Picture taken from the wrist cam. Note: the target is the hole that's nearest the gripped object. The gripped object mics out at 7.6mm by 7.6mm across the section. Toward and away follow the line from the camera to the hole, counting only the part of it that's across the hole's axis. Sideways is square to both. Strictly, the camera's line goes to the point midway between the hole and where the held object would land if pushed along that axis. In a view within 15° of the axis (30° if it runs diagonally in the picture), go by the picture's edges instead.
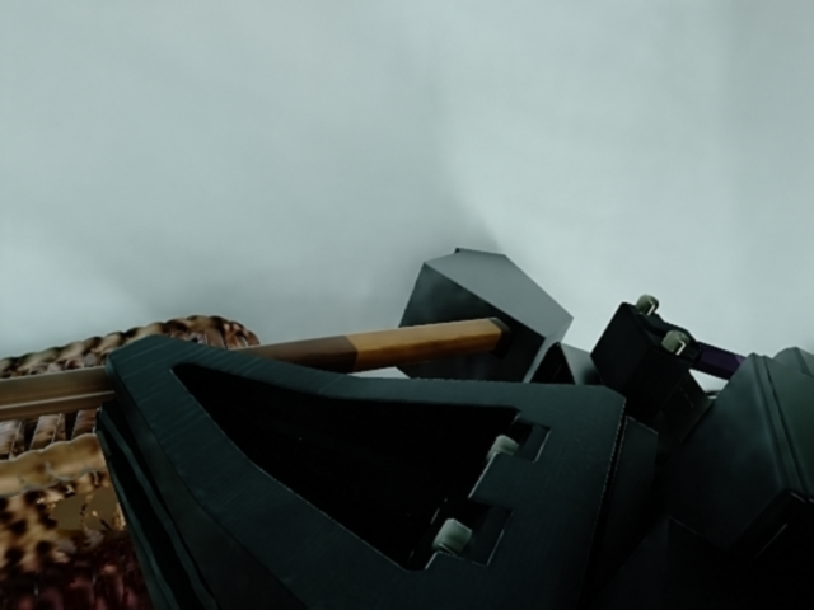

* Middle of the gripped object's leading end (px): (500, 333)
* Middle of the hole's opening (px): (497, 343)
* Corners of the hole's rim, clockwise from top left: (491, 324), (514, 339), (503, 361), (480, 346)
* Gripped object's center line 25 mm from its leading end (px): (441, 341)
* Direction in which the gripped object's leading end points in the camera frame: [0.74, -0.05, 0.67]
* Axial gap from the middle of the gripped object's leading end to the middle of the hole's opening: 1 mm
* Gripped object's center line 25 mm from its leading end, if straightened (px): (459, 356)
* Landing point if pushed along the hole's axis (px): (502, 332)
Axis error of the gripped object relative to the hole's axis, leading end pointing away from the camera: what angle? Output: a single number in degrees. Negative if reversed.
-8
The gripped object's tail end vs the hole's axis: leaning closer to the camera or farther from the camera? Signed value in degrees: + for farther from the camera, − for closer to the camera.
8
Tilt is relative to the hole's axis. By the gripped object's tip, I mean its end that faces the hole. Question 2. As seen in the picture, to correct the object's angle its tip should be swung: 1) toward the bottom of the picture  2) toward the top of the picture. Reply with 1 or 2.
2
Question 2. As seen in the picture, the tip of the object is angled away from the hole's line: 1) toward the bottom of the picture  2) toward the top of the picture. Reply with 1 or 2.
1
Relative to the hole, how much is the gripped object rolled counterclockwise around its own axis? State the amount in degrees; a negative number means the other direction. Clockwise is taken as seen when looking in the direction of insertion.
0
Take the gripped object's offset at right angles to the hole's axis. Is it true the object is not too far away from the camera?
Yes
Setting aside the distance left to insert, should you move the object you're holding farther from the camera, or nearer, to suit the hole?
Farther
